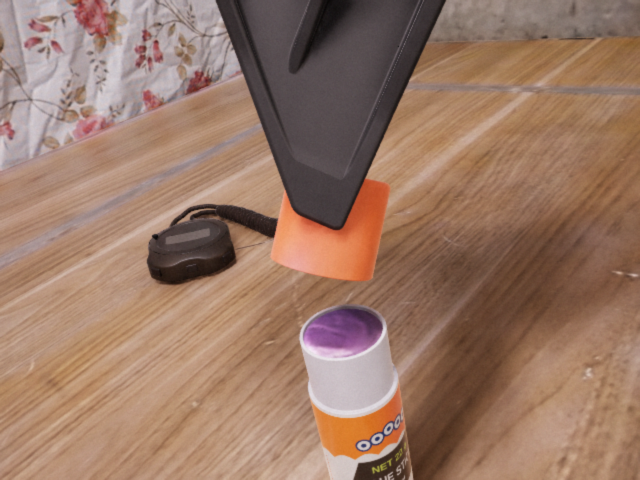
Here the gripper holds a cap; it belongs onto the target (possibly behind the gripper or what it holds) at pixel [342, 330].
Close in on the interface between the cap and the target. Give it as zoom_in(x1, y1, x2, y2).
zoom_in(190, 160, 430, 400)
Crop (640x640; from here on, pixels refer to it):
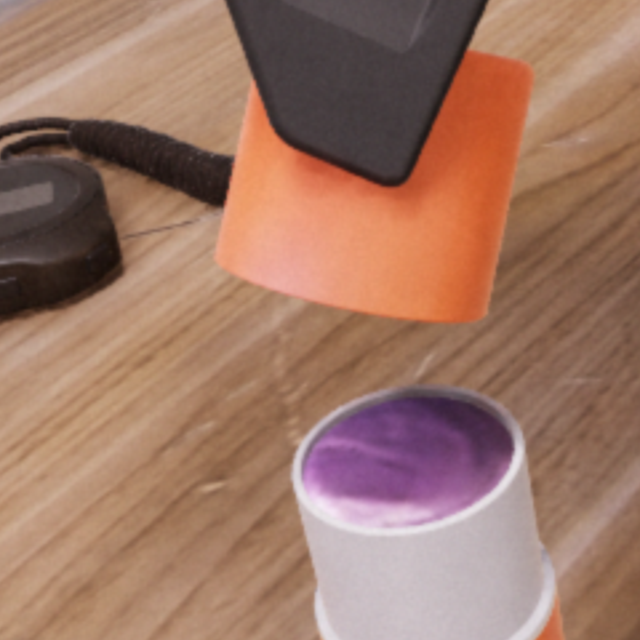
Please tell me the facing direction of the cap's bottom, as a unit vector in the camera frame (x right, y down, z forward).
[-0.20, 0.97, 0.12]
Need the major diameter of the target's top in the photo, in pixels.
235
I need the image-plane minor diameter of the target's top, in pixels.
146
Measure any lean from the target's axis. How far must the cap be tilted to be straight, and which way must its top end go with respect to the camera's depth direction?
21 degrees, top end toward the camera
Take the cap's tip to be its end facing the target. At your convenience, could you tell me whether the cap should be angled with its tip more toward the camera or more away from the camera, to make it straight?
Away
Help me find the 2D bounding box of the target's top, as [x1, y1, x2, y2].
[291, 382, 523, 533]
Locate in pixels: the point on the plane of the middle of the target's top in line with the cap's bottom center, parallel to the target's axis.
[386, 456]
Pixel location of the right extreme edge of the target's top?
[522, 429]
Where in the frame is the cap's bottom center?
[350, 284]
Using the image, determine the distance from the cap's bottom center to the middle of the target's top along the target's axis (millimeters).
21.5
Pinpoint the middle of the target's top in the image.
[406, 453]
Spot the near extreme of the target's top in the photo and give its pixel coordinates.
[423, 530]
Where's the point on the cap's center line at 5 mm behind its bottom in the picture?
[360, 235]
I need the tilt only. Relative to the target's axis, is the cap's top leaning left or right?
right
